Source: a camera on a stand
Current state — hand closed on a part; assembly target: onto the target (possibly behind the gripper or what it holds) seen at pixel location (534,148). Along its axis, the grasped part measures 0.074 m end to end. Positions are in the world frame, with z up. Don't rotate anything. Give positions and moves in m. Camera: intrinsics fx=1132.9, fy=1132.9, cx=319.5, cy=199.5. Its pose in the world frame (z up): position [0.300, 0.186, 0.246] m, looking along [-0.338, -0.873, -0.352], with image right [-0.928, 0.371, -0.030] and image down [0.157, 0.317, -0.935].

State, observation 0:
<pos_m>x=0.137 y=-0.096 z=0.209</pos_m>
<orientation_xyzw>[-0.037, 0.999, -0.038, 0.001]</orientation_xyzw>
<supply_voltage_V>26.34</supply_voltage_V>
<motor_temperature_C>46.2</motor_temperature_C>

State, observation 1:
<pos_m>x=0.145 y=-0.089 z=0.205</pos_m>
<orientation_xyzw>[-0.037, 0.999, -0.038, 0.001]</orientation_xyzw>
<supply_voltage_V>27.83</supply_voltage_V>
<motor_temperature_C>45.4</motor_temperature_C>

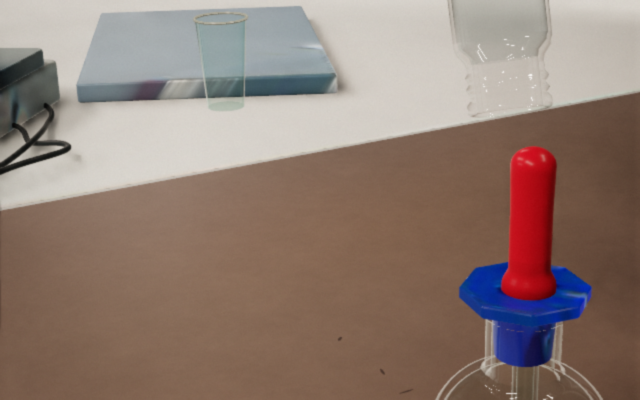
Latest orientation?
[-0.037, 0.999, -0.038, 0.001]
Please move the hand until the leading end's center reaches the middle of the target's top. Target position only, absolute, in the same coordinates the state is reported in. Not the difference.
x=0.138 y=-0.088 z=0.194
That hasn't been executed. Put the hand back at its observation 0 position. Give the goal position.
x=0.137 y=-0.096 z=0.209
